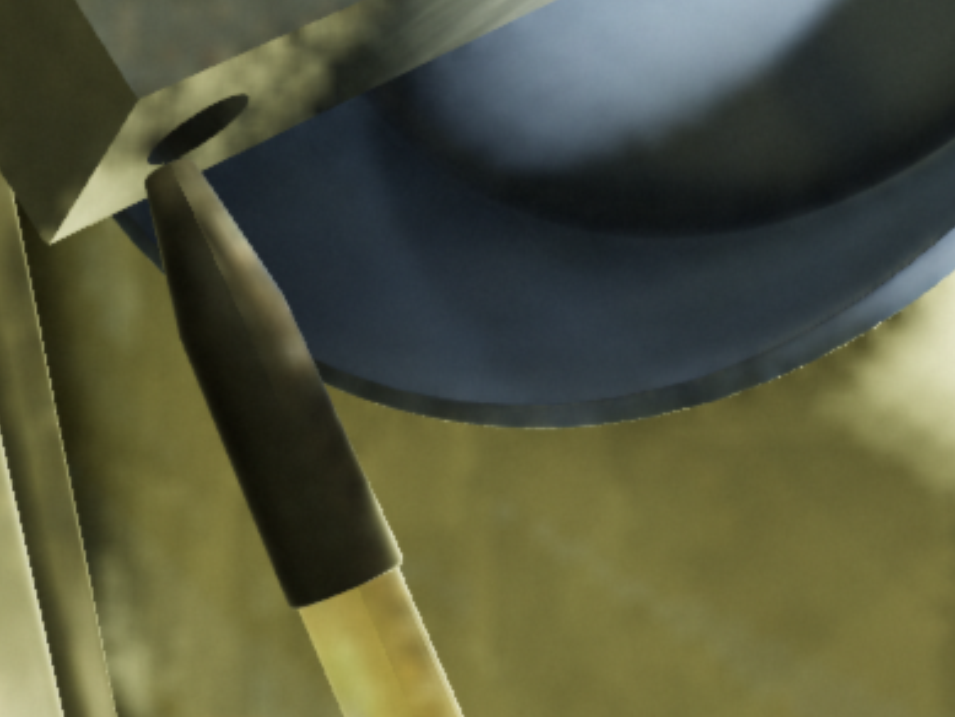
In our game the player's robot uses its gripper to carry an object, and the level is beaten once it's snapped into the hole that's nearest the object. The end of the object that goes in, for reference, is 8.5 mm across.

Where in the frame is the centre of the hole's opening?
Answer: (198, 130)
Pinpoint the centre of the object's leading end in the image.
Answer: (167, 169)
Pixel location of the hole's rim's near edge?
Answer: (191, 116)
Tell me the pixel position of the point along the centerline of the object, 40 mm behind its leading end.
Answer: (380, 663)
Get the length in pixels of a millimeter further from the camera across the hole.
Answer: 3.2
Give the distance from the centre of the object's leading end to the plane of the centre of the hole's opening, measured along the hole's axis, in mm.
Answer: 1 mm
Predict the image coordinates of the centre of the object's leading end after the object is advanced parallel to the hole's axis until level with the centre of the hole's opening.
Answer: (157, 153)
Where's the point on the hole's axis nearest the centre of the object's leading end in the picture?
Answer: (208, 146)
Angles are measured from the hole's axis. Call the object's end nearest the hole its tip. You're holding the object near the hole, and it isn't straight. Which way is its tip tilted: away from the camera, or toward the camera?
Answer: away
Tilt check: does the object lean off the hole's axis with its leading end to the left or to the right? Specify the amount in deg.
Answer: right, 8.7°
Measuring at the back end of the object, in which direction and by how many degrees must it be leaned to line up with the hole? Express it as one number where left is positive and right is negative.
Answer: -8.7°
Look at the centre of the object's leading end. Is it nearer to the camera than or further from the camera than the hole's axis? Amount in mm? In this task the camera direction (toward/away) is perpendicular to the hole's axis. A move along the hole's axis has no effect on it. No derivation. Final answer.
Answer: nearer, 1 mm
